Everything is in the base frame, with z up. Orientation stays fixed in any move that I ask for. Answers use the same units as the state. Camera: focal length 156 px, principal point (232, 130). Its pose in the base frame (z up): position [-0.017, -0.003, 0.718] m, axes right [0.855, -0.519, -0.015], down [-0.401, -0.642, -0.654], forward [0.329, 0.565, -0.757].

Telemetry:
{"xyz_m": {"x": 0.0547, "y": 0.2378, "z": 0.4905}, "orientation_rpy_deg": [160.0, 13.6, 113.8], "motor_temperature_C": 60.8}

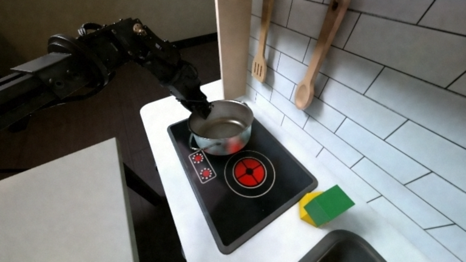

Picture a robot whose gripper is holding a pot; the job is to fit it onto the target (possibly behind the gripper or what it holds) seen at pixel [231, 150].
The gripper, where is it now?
{"x": 0.0547, "y": 0.2378, "z": 0.4905}
